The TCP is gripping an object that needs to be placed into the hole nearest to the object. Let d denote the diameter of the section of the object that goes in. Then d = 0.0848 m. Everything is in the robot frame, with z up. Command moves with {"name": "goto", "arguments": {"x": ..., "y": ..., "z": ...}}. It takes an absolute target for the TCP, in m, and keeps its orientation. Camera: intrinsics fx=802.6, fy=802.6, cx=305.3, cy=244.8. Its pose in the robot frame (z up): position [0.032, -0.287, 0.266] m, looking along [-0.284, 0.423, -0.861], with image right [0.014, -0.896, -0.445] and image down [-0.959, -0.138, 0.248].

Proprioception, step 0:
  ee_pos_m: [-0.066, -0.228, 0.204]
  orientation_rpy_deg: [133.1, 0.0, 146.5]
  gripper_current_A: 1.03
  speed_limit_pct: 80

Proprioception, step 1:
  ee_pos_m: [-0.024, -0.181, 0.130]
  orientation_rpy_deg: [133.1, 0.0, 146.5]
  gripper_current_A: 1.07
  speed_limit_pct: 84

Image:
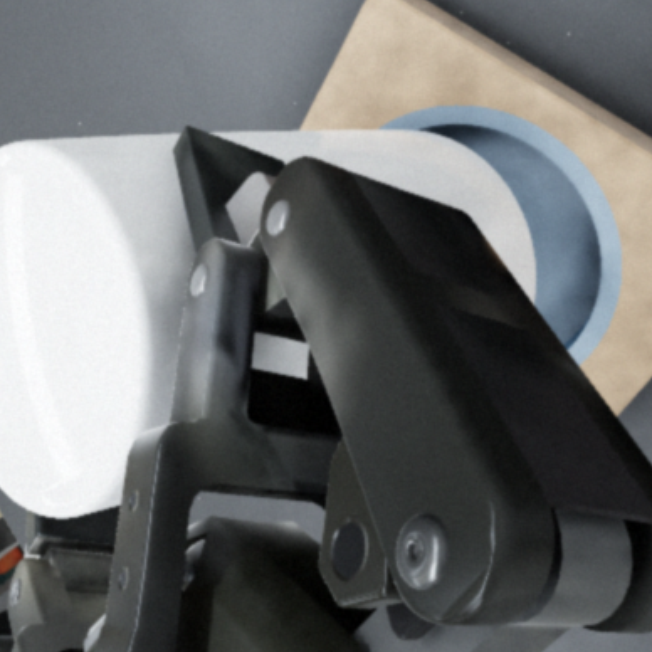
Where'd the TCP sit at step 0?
[-0.066, -0.228, 0.204]
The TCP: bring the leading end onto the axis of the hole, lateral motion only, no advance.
{"name": "goto", "arguments": {"x": -0.024, "y": -0.192, "z": 0.130}}
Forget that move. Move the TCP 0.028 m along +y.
{"name": "goto", "arguments": {"x": -0.024, "y": -0.153, "z": 0.130}}
